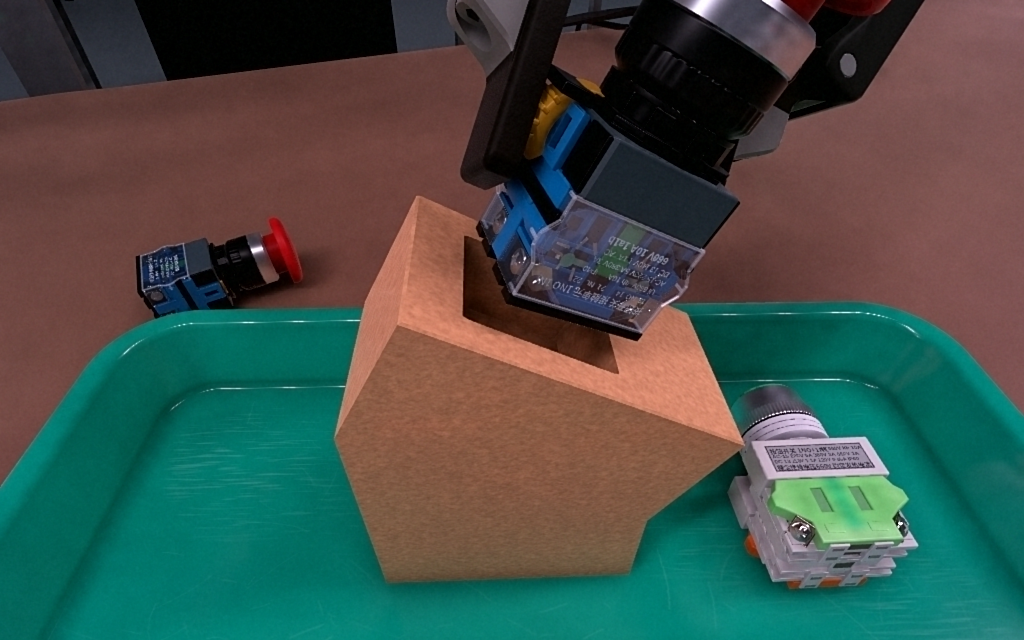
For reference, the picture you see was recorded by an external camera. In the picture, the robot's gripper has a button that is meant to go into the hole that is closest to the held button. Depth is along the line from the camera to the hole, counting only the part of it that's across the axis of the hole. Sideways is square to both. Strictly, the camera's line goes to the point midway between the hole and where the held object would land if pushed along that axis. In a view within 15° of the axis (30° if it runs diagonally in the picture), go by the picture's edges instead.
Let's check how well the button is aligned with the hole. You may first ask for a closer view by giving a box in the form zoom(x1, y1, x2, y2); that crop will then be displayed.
zoom(270, 0, 880, 610)
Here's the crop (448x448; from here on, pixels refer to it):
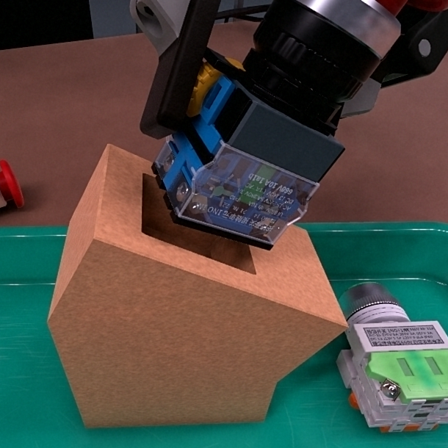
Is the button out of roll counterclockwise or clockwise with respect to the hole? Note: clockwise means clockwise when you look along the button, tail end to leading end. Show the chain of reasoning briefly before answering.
Across its leading end, its midline runs from (160, 193) to (251, 222)
Matched to the hole, that would run from (159, 187) to (254, 227)
So it's rolled about 10° counterclockwise
=> counterclockwise
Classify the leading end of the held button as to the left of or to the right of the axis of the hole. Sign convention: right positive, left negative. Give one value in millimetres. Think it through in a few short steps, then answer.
Leading end at (209, 208), hole at (197, 222)
Gap along the axis ≈ 6.2 mm
Pushed straight in, it lands at (198, 222)
Its miss has a component of 0.9 px right
Scale that way ≈ 3.17 px/mm
Offset = 0.9 / 3.17 = 0.3 mm
=> 0.3
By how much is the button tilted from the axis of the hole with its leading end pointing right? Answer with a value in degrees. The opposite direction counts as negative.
3
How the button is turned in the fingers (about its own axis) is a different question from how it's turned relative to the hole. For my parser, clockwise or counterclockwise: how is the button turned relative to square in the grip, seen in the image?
counterclockwise
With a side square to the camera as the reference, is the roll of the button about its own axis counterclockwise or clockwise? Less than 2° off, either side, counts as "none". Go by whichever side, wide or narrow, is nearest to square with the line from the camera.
counterclockwise
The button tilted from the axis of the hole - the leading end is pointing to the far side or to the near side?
near side
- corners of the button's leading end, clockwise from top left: (150, 167), (235, 197), (269, 251), (172, 223)
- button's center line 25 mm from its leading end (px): (254, 139)
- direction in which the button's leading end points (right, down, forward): [-0.47, 0.74, 0.47]
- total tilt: 6°
